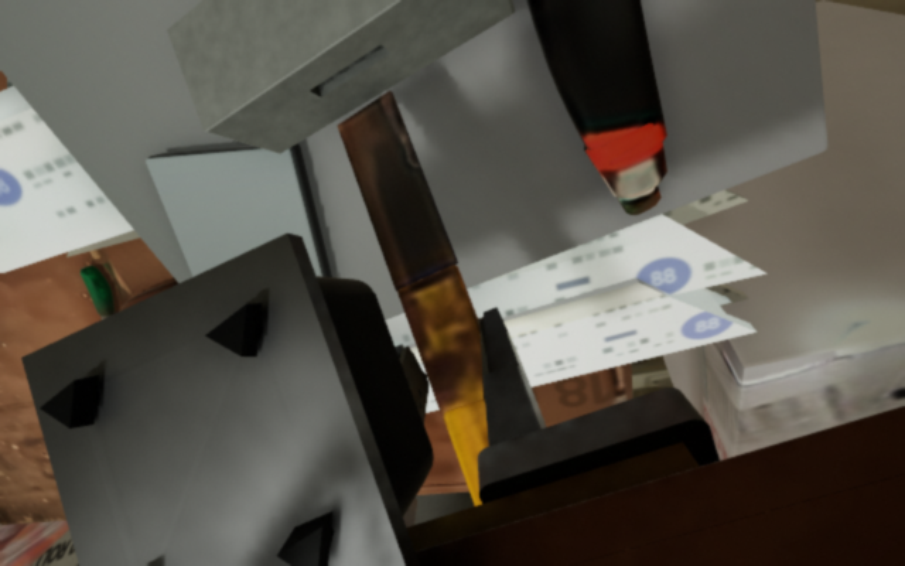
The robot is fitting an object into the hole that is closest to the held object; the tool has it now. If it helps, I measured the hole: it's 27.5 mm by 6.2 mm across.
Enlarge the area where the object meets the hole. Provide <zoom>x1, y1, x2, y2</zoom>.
<zoom>190, 0, 540, 350</zoom>
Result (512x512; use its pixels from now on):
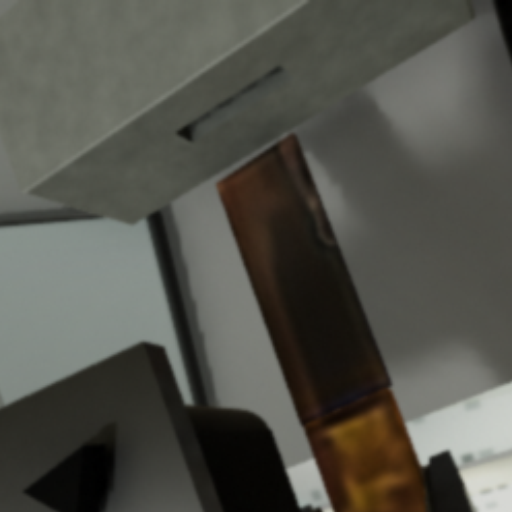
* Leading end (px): (254, 159)
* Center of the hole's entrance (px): (233, 105)
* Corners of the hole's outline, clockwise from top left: (174, 133), (280, 64), (294, 78), (192, 142)
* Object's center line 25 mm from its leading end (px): (289, 253)
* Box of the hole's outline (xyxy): [174, 64, 294, 142]
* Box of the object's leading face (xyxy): [215, 132, 295, 185]
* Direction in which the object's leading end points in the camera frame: [-0.35, -0.92, 0.16]
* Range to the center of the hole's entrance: 14.8 cm
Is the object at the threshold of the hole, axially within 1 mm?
No
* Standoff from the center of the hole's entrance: 5.7 mm
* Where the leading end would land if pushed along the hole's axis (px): (246, 137)
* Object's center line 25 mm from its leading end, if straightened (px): (292, 258)
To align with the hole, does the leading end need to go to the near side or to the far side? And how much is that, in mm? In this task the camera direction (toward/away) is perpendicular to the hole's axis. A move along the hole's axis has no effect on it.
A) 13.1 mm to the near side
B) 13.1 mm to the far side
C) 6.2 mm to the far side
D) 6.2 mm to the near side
A
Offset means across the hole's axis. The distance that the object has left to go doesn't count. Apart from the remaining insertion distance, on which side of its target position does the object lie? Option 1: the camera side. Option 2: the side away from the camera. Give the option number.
2
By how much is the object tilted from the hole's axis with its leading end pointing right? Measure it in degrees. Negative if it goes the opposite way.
0
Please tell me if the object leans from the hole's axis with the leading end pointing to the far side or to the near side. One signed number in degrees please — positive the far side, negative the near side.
7
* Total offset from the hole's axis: 13.1 mm
